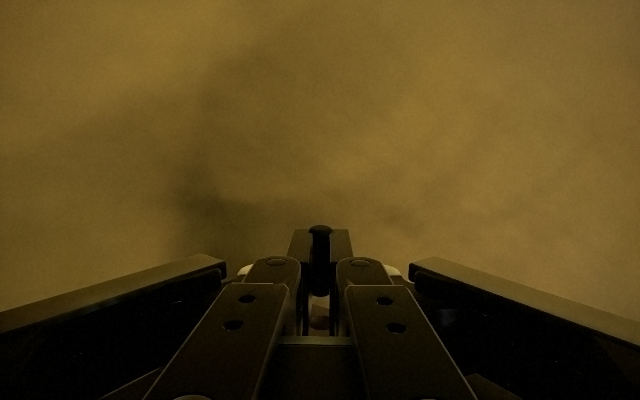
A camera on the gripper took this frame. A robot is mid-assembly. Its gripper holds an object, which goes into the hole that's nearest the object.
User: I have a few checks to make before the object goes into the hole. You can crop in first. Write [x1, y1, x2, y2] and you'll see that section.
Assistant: [220, 220, 390, 390]
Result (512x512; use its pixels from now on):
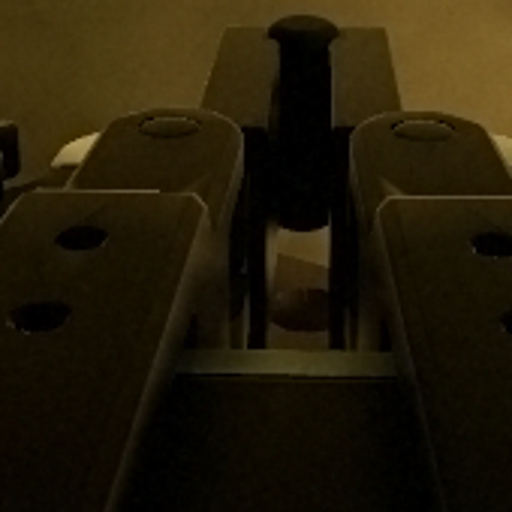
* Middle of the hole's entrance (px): [306, 309]
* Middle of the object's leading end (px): [301, 219]
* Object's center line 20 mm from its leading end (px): [303, 61]
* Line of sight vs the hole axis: 59°
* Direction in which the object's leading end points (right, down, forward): [-0.01, 0.97, 0.25]
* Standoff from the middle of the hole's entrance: 10 mm
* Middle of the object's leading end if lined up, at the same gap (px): [306, 233]
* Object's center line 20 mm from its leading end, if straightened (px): [302, 60]
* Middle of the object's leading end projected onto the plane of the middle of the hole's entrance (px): [301, 294]
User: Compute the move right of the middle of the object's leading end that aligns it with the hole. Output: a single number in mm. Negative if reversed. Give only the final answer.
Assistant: 1
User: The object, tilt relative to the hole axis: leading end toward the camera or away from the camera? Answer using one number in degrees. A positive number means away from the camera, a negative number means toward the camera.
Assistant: 1
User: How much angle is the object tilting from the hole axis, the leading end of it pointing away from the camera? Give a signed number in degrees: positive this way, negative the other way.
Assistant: 1
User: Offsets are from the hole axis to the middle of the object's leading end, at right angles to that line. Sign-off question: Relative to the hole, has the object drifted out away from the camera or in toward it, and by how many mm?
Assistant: Out away from the camera, 3 mm
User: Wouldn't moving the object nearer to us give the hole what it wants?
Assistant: Yes
